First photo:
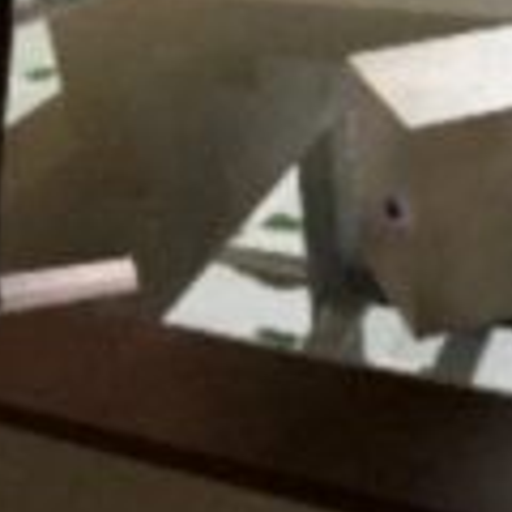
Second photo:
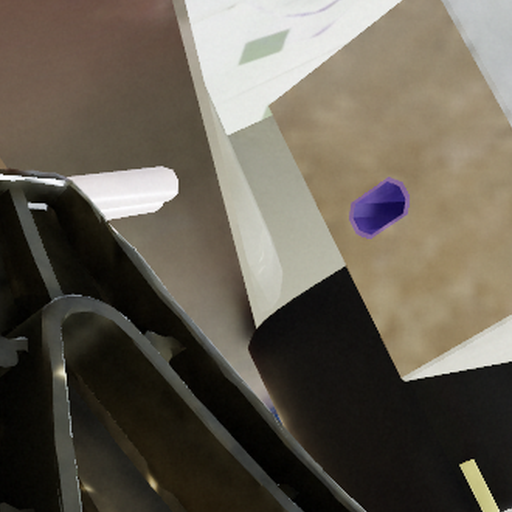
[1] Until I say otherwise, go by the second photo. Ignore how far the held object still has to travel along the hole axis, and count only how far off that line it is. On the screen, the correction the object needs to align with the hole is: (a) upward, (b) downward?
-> (b) downward
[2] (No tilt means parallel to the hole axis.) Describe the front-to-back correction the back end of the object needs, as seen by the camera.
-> Leaning away from the camera
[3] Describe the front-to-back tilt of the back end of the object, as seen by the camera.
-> Leaning toward the camera
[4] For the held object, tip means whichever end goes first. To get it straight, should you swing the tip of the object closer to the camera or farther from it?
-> closer
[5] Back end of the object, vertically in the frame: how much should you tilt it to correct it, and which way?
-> 4°, up
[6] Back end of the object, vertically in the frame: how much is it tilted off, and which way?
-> 4°, down
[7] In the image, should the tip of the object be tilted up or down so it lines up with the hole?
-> down
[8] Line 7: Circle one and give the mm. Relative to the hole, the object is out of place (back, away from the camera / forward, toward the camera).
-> Forward, toward the camera, 2 mm
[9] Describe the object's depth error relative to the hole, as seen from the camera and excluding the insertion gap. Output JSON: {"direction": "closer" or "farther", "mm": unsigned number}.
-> {"direction": "closer", "mm": 2}
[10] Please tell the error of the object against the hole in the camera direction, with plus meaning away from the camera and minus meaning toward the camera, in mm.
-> -2 mm
